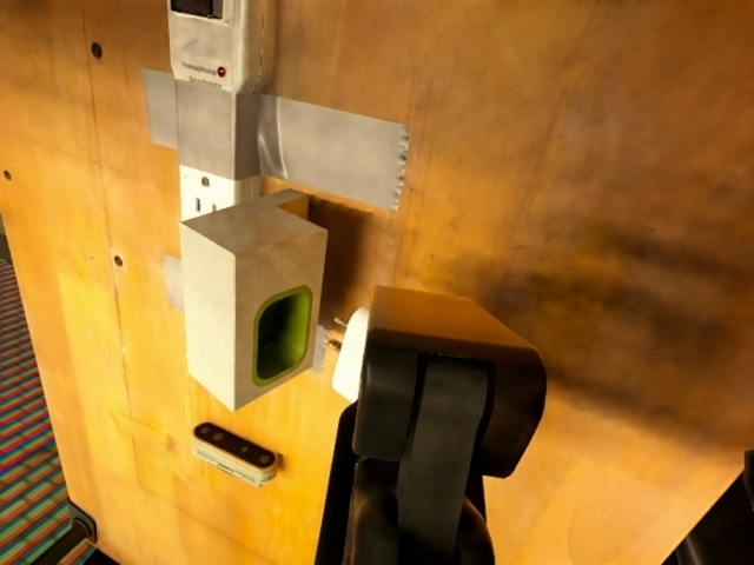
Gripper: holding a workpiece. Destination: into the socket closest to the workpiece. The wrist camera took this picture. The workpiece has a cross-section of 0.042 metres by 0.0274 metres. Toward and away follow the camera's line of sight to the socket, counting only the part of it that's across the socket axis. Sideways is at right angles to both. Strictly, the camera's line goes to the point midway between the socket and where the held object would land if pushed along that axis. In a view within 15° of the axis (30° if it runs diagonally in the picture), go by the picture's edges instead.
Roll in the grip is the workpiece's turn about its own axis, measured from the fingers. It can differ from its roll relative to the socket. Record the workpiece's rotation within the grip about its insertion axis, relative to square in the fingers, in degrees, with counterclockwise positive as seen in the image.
-9.6°
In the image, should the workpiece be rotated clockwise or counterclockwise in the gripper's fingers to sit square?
counterclockwise
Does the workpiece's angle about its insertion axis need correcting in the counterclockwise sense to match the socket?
Yes.
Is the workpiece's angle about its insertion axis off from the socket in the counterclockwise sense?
No.
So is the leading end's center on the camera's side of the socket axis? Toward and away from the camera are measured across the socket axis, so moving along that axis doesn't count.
yes
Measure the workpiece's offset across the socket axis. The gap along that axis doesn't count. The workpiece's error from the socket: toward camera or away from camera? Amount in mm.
Toward camera, 9.9 mm.
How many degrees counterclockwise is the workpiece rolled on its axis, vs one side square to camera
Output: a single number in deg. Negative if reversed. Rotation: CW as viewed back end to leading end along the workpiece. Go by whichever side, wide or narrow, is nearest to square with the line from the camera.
30.2
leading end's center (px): [333, 329]
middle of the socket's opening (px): [283, 336]
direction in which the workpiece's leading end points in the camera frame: [-0.77, -0.39, 0.50]
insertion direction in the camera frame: [-0.77, -0.39, 0.50]
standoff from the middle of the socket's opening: 28.5 mm
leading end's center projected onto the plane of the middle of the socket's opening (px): [291, 303]
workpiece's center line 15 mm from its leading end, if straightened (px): [357, 344]
